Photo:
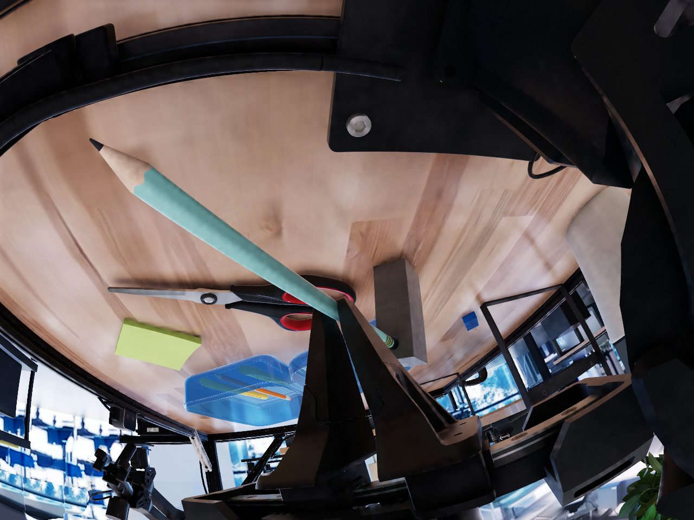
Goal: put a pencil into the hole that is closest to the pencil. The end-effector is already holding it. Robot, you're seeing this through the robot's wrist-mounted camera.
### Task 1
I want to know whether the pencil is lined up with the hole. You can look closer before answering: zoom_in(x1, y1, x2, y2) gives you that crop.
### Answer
zoom_in(330, 290, 430, 390)
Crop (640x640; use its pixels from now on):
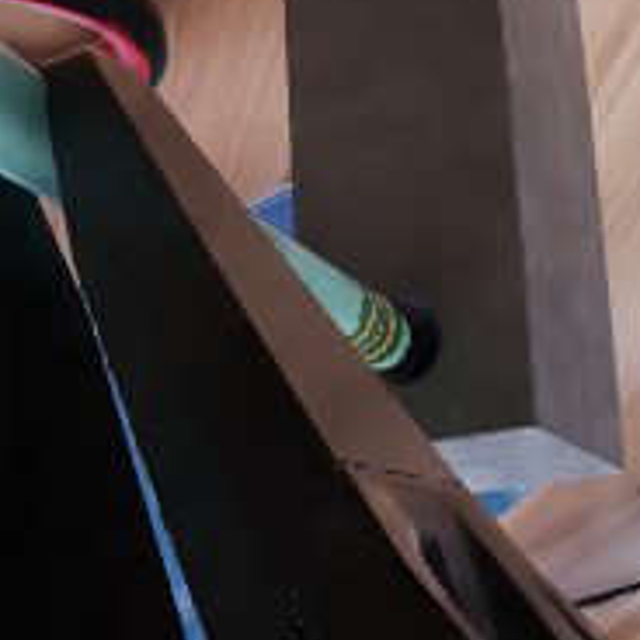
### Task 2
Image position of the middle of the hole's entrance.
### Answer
[395, 341]
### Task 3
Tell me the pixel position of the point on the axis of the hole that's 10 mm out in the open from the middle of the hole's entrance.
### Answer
[360, 321]
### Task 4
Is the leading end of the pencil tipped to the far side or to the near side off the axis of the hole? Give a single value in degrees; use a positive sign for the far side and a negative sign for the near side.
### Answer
6
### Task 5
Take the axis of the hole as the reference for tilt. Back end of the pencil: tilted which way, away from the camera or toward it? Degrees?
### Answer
Toward the camera, 6°
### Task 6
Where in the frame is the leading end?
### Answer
[383, 340]
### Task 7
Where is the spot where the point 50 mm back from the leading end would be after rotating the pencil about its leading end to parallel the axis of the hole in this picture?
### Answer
[160, 218]
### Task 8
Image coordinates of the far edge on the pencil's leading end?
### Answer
[358, 326]
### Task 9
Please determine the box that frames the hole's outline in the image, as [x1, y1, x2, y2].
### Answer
[351, 295, 440, 387]
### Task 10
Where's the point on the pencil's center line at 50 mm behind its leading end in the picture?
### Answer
[210, 237]
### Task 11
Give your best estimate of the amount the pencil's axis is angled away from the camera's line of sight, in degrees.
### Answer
19 degrees
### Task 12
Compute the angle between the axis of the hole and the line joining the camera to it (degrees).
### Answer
24 degrees
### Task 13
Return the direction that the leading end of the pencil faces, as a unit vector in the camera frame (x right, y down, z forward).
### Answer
[0.41, 0.41, 0.81]
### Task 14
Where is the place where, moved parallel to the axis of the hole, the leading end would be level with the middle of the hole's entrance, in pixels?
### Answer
[389, 343]
